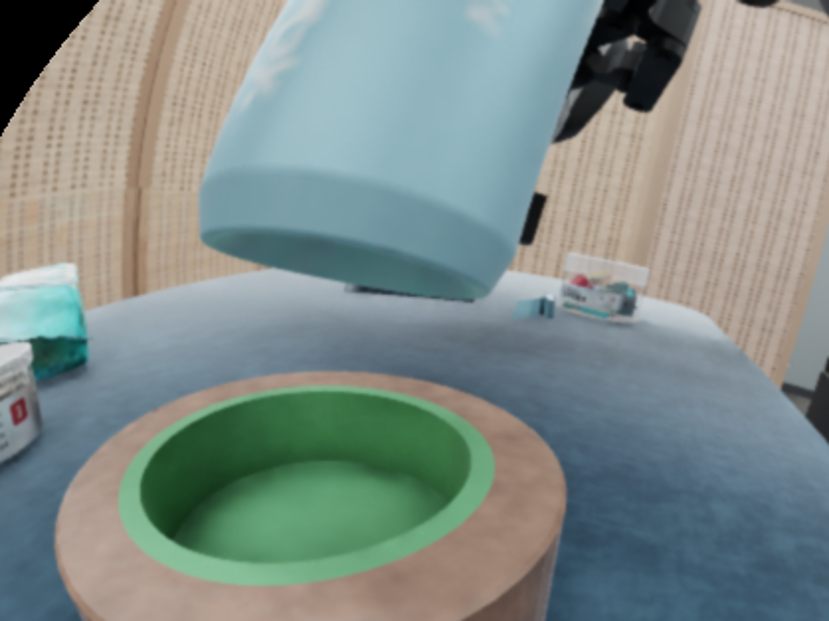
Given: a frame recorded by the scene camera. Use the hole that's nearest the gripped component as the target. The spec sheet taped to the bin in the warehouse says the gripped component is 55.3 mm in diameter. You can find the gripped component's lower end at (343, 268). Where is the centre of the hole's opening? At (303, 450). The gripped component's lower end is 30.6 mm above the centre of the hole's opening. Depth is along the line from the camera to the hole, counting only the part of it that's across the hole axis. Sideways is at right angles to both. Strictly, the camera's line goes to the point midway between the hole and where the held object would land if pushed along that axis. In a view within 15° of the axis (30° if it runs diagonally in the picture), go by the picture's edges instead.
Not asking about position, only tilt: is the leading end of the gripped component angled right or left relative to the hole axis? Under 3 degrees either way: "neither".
Left
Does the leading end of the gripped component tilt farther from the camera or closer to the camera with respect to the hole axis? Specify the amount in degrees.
12 degrees closer
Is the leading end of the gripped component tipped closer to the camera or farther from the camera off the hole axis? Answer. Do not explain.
Closer
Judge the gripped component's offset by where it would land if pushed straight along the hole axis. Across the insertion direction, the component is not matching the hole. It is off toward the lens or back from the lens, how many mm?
Back from the lens, 4.1 mm.
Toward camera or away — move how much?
4.1 mm toward the camera.
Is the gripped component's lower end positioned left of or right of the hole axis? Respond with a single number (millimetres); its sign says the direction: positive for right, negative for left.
6.9
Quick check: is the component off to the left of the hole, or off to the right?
It's off to the right.
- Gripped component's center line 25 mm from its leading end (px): (388, 133)
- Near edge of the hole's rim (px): (306, 561)
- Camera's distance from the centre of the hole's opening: 8.9 cm
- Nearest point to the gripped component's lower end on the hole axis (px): (302, 271)
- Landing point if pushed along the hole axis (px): (339, 437)
